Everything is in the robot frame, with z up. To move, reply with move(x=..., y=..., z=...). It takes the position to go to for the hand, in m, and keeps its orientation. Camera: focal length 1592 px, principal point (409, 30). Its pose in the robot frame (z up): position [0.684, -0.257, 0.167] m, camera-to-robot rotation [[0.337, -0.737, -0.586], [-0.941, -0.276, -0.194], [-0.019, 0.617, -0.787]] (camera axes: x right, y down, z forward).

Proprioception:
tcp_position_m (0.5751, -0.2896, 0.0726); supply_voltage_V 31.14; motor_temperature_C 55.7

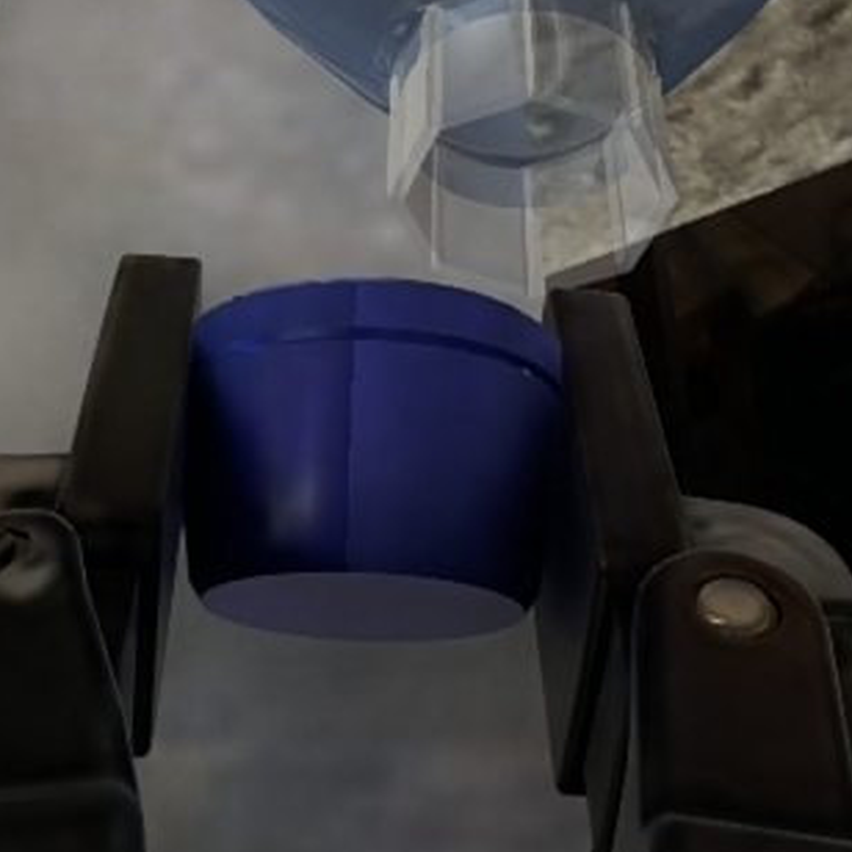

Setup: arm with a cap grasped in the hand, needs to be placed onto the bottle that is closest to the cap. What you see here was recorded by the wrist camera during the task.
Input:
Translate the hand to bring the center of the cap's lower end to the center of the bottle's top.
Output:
move(x=0.5826, y=-0.3016, z=0.0581)
